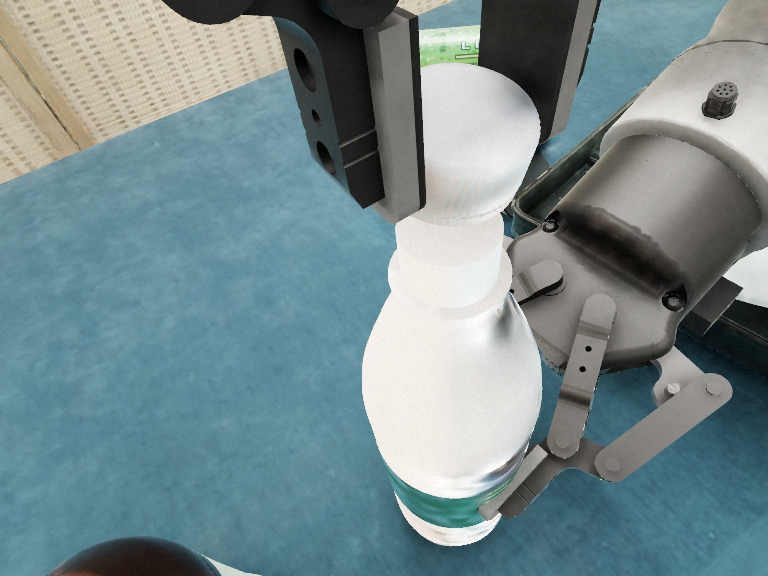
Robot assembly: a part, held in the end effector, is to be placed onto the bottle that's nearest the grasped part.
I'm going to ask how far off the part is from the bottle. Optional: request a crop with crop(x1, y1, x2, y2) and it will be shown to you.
crop(290, 10, 590, 310)
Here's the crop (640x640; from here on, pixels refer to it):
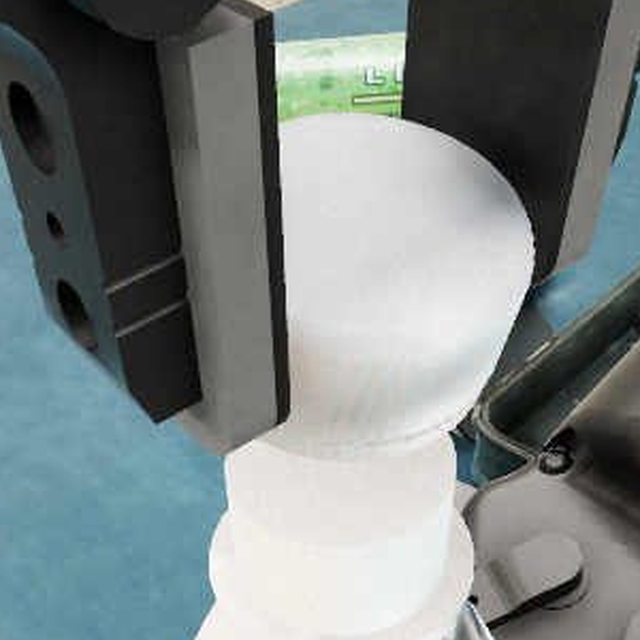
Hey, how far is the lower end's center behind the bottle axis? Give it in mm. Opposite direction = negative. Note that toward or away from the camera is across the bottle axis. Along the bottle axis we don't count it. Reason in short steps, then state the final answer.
Lower end at [336, 344], bottle at [338, 459]
Gap along the axis ≈ 8.6 mm
Pushed straight on, it lands at [336, 404]
Its miss has a component of 54.8 px away from the viewer
Scale that way ≈ 6.19 px/mm
Offset = 54.8 / 6.19 = 8.9 mm
Answer: 8.9
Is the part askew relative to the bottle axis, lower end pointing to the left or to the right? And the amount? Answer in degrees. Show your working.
Lower end at [336, 344]
10 mm back along its center line: [350, 273]
If it were straight, that would be at [336, 264]
The difference has a component of 13.9 px to the right
At about 10.12 px/mm, that's 13.9 / 10.12 = 1.4 mm
Its top leans asin(1.4 / 10) = 8° that way, so its lower end points to the left
Answer: 8 deg left
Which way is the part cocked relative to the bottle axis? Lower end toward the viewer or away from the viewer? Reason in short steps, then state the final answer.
If it were straight, the part would be seen about 51° from end-on
It's seen about 44° from end-on
Its top leans 51 - 44 = 7° toward the viewer, so its lower end points away from the viewer
Answer: Away
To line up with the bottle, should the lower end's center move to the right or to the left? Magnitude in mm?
0.2 mm right
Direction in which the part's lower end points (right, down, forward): [-0.02, 0.49, 0.87]
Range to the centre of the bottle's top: 11.1 cm
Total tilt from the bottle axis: 11 deg
